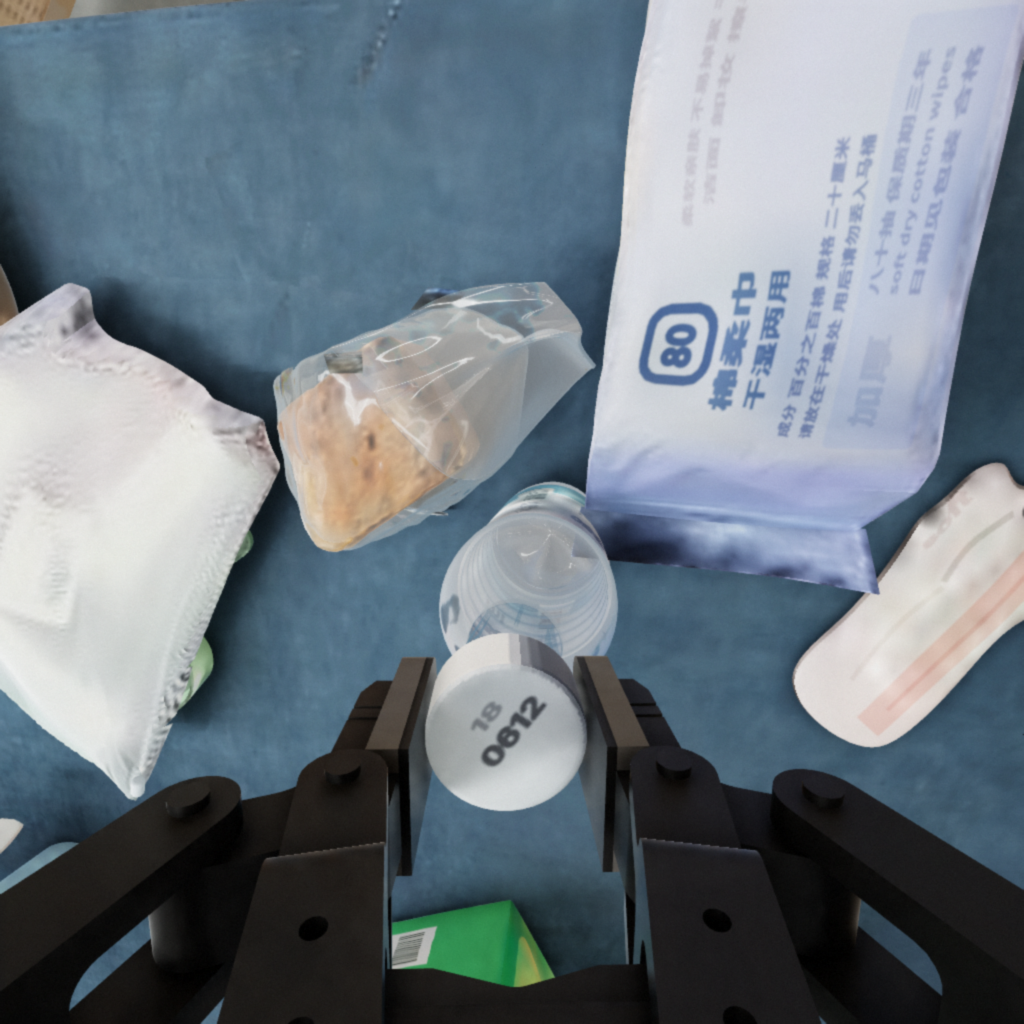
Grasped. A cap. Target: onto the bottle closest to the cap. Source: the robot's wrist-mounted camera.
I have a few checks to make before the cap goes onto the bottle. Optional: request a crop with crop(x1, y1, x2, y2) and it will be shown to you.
crop(390, 570, 650, 830)
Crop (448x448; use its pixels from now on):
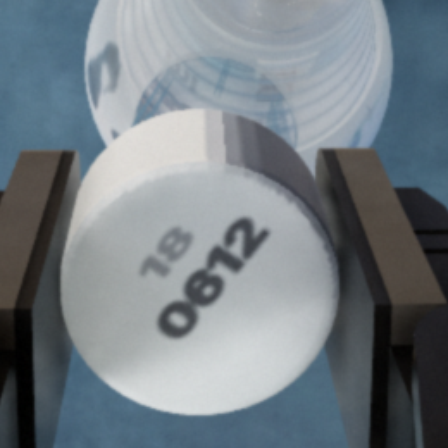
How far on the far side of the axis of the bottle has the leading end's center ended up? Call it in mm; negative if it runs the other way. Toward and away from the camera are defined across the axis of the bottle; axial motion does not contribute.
-4.5
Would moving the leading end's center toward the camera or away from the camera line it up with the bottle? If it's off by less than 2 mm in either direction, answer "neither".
away
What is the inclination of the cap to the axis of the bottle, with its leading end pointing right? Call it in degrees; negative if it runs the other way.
-9
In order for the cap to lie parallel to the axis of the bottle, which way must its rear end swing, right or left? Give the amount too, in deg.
left, 9 deg
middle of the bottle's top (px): [202, 171]
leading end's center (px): [198, 221]
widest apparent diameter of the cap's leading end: 248 px
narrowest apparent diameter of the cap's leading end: 227 px
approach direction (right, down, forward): [0.14, -0.19, 0.97]
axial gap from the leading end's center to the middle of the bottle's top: 21.4 mm
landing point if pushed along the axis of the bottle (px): [221, 147]
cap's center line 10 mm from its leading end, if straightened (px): [185, 265]
